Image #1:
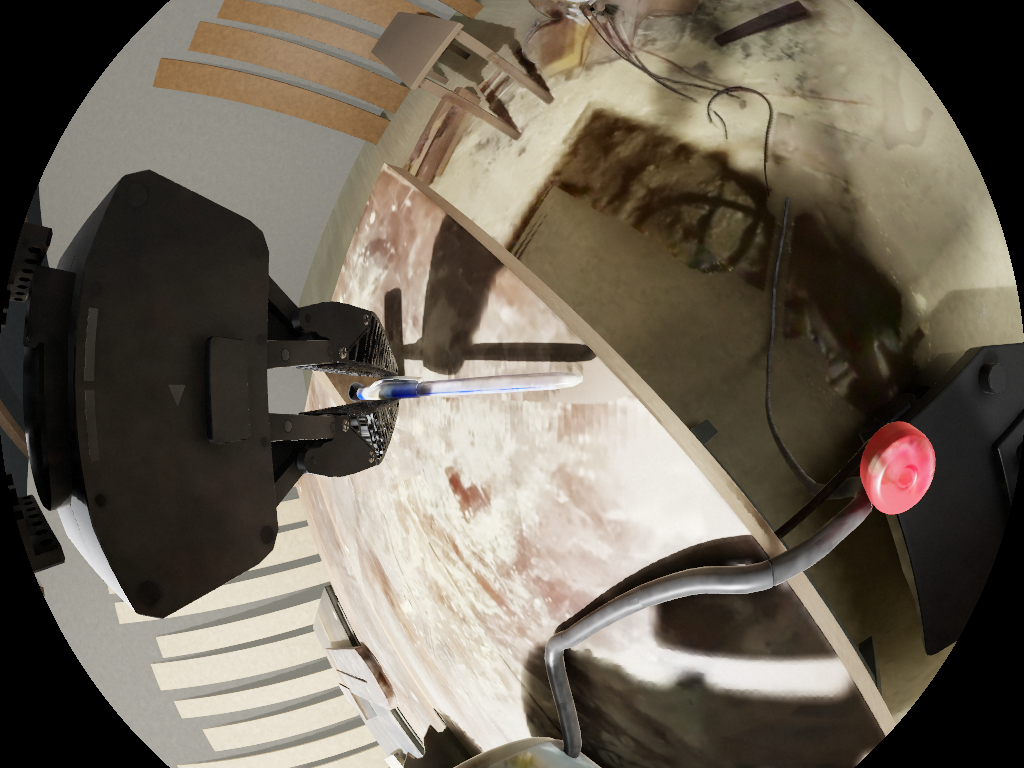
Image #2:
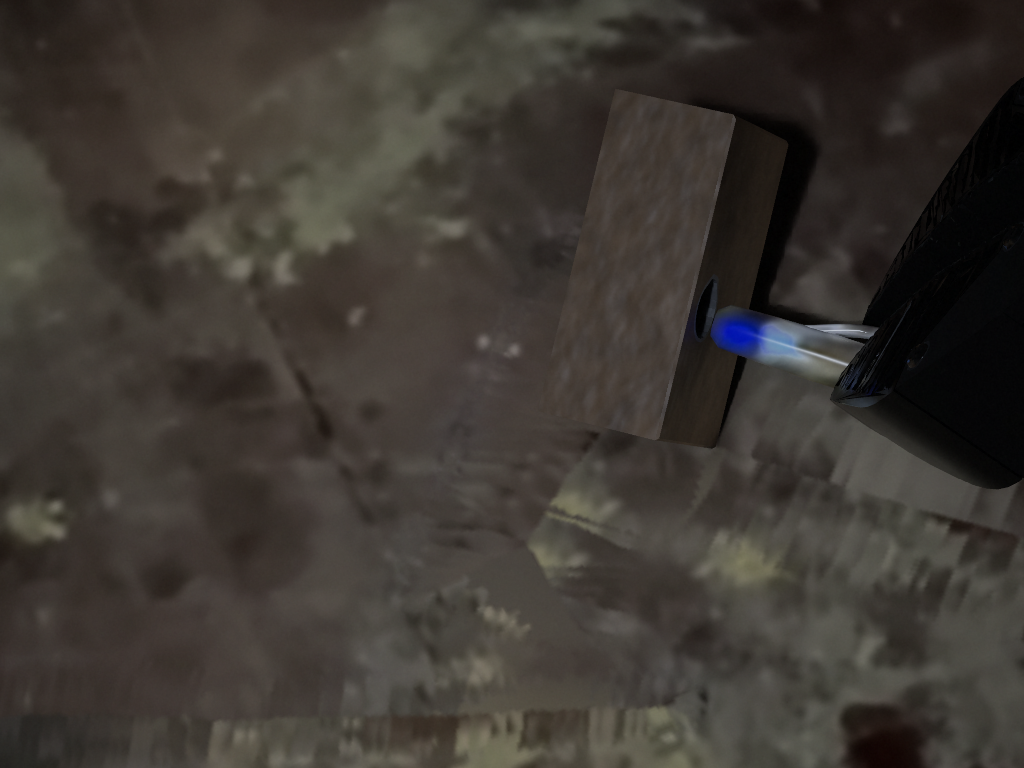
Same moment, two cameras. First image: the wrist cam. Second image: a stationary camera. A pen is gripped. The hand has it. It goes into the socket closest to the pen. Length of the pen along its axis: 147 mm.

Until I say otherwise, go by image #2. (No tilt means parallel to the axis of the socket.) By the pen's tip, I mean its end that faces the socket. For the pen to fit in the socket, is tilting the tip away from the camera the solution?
Yes
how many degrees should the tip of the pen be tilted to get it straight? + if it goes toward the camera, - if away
-8°
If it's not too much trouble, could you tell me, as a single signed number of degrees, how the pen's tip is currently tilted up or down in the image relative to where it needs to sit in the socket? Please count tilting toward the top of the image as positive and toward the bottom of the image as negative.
+5°
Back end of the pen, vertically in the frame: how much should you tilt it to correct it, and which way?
5°, up
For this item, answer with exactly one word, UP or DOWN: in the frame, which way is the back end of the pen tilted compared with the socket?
DOWN
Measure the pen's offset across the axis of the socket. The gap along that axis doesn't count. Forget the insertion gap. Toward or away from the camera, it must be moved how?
Toward the camera
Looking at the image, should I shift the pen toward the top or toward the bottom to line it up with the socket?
Shift it toward the top of the image.
